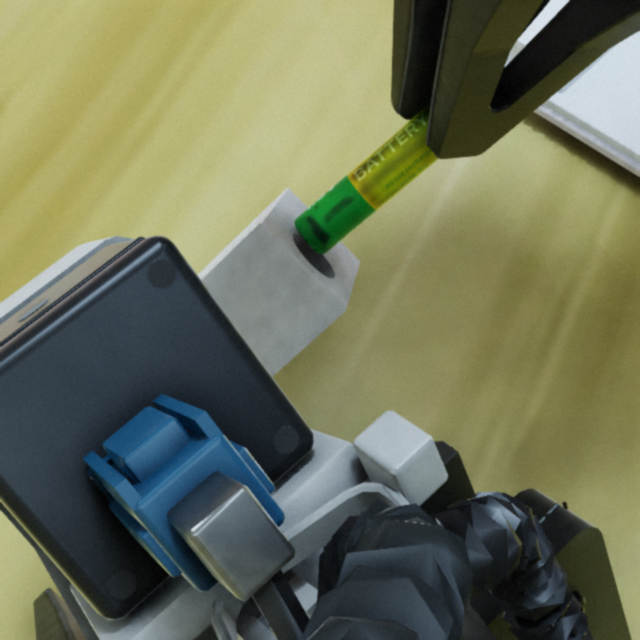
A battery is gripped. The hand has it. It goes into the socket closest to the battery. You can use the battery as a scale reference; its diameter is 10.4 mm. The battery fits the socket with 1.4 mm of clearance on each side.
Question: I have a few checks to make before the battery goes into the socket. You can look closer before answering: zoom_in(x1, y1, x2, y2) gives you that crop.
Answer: zoom_in(250, 110, 440, 300)
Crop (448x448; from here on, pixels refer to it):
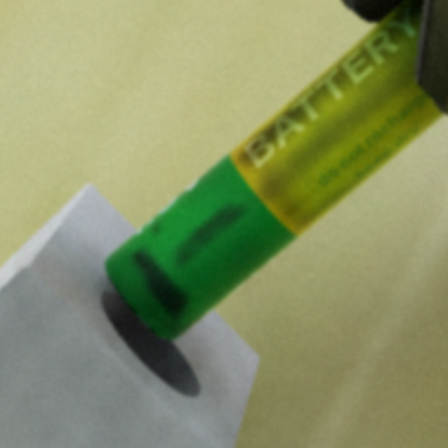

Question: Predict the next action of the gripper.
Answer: Tilt the battery's rear end 2.8° toward the top of the picture and 3.3° toward the viewer, pivoting on its leading end. Shift the battery 4 mm toward the bottom of the picture and 4 mm toward the viewer. Then slide it straight in.

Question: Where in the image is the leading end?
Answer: (136, 302)

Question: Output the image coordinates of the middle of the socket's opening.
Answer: (151, 344)

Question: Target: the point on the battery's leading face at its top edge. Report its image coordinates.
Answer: (101, 261)

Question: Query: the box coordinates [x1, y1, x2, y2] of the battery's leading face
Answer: [100, 260, 172, 344]

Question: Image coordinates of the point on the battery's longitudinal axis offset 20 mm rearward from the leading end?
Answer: (296, 166)

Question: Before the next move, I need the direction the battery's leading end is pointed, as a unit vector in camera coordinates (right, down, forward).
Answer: [-0.75, 0.62, 0.24]

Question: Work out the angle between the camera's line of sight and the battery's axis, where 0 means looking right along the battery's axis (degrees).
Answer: 78.6

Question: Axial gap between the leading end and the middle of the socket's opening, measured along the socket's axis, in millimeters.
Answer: 1 mm

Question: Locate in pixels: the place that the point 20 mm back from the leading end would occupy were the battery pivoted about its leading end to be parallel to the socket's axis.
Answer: (288, 159)

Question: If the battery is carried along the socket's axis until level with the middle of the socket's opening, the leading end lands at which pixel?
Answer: (132, 306)
